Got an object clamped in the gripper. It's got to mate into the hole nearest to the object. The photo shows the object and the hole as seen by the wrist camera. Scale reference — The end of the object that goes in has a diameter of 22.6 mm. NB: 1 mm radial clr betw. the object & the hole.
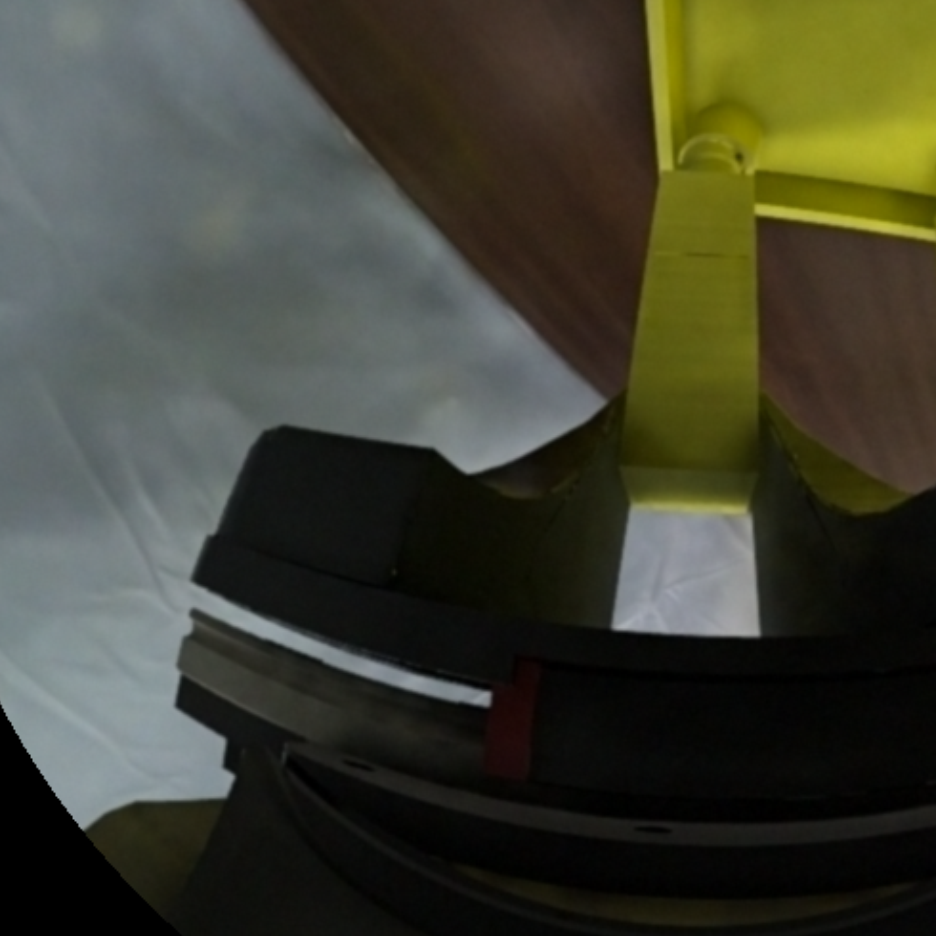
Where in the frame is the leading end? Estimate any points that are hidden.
(708, 162)
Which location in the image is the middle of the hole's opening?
(716, 164)
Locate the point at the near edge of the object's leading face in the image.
(715, 140)
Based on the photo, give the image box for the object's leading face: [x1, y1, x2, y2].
[681, 139, 736, 183]
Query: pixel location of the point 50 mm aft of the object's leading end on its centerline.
(702, 259)
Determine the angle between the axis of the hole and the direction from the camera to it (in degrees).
37°
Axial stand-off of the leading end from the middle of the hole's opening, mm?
20 mm
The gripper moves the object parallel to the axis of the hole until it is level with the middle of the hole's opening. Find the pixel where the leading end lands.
(717, 134)
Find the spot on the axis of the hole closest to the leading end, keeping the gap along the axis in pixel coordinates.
(707, 194)
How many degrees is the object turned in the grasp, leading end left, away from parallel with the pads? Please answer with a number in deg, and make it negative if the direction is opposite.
0
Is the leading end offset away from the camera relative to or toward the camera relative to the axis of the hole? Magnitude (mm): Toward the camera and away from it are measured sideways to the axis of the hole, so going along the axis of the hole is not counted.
toward, 15 mm
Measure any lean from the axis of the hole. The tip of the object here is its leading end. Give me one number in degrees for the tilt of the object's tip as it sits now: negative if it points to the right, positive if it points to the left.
+8°
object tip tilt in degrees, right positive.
-8
